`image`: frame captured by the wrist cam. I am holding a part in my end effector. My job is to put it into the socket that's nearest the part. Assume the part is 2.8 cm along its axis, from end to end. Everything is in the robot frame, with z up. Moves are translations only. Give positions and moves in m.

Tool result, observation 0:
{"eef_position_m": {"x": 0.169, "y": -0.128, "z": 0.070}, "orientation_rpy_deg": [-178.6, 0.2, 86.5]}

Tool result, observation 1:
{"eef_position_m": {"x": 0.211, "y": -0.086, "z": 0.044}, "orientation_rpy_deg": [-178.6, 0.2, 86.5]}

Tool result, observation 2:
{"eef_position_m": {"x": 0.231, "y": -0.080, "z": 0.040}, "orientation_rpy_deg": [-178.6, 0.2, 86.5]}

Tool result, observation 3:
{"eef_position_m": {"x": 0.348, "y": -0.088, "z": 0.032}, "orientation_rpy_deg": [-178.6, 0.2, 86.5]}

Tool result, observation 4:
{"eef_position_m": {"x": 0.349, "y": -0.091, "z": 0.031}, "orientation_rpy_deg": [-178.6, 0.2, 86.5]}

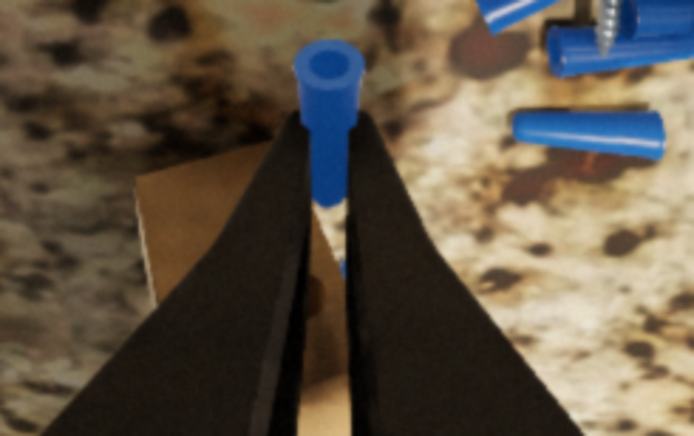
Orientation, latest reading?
[-178.6, 0.2, 86.5]
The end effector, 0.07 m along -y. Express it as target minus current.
{"x": 0.000, "y": -0.070, "z": 0.000}
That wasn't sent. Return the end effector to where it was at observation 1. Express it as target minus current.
{"x": -0.138, "y": 0.005, "z": 0.013}
